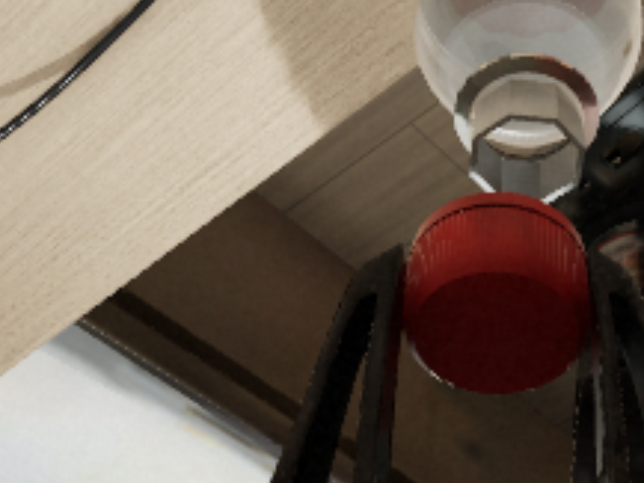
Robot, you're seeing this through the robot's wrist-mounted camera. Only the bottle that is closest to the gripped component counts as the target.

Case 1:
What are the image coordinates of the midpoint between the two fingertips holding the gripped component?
(496, 270)
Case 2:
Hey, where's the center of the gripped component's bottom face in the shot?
(498, 263)
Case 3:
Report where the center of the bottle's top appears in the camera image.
(526, 161)
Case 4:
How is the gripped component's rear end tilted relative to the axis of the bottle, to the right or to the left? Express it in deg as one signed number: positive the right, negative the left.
1
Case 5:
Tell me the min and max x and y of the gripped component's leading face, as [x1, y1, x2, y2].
[410, 191, 585, 328]
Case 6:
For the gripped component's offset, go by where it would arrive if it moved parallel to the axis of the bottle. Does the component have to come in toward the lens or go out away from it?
out
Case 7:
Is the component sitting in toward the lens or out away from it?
in
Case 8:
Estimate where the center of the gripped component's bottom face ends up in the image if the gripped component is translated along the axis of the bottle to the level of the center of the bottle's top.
(503, 146)
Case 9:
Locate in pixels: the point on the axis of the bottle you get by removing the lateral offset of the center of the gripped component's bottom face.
(525, 279)
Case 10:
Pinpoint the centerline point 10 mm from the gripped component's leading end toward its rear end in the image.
(496, 303)
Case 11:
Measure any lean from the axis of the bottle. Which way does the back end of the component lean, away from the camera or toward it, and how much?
Toward the camera, 4 degrees.
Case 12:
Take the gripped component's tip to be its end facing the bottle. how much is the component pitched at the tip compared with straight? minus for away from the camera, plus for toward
-4°
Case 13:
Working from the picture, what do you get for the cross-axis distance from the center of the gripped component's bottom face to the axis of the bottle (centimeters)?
0.63
